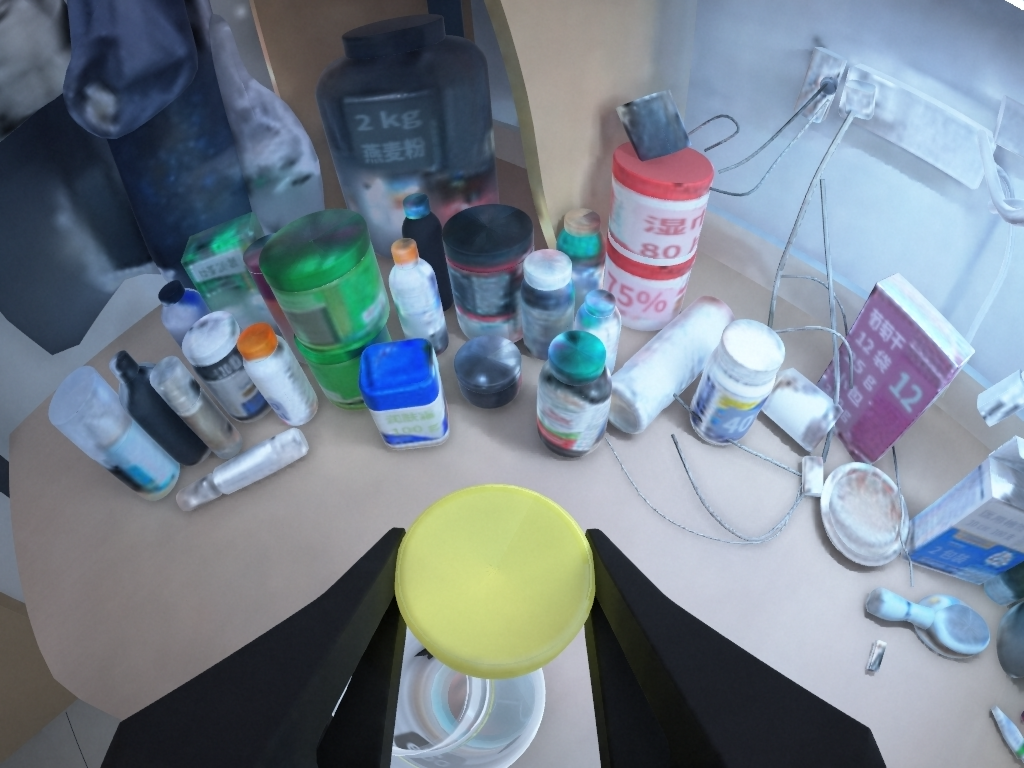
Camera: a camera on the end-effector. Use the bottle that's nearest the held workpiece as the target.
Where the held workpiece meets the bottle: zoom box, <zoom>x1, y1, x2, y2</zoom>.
<zoom>200, 218, 750, 768</zoom>
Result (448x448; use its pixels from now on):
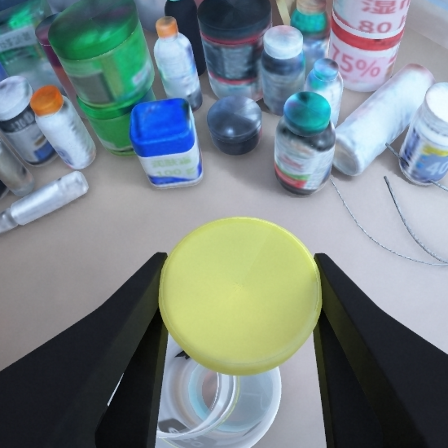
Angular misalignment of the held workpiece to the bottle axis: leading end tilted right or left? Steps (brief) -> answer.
Leading end at (240, 305)
10 mm back along its center line: (240, 295)
If it were straight, that would be at (237, 297)
The difference has a component of 3.2 px right
At about 3.8 px/mm, that's 3.2 / 3.8 = 0.8 mm
Its rear end leans asin(0.8 / 10) = 5° that way, so its leading end points left
Answer: Left
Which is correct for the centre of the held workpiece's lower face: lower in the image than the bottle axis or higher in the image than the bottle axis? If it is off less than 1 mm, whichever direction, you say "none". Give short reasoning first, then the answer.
Leading end at (240, 305), bottle at (158, 377)
Gap along the axis ≈ 4.2 mm
Pushed straight on, it lands at (241, 308)
Its miss has a component of 72.8 px up in the image
Scale that way ≈ 3.27 px/mm
Offset = 72.8 / 3.27 = 22.3 mm
Answer: Higher
